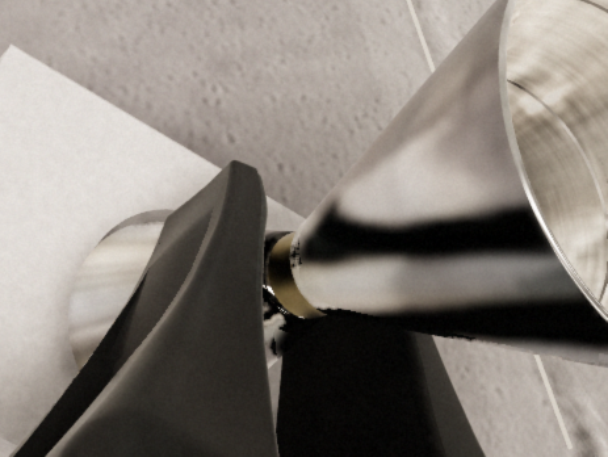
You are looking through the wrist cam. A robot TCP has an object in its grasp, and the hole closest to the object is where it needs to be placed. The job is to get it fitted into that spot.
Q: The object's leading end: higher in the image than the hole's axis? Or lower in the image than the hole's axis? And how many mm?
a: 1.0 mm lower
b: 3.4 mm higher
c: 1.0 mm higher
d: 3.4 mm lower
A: a

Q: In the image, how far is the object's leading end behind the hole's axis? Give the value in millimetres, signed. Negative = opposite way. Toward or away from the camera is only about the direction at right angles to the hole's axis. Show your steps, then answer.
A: Leading end at [165, 323], hole at [178, 313]
Gap along the axis ≈ 1.9 mm
Pushed straight in, it lands at [161, 324]
Its miss has a component of 19.3 px toward the viewer
Scale that way ≈ 4.37 px/mm
Offset = 19.3 / 4.37 = 4.4 mm
=> -4.4

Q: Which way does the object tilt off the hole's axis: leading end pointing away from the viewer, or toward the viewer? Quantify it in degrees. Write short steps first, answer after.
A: Leading end at [165, 323]
50 mm back along its center line: [310, 273]
If it were straight, that would be at [309, 273]
The difference has a component of 0.4 px away from the viewer
At about 5.15 px/mm, that's 0.4 / 5.15 = 0.1 mm
Its tail end leans asin(0.1 / 50) = 0° that way
=> 0 degrees

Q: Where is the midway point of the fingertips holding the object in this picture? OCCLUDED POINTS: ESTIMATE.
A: [286, 224]

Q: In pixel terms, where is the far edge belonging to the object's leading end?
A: [247, 294]

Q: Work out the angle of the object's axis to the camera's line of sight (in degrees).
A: 28 degrees

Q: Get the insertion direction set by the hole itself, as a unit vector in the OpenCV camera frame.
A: [-0.47, 0.32, 0.83]

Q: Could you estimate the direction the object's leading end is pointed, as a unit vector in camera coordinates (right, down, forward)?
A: [-0.47, 0.32, 0.83]
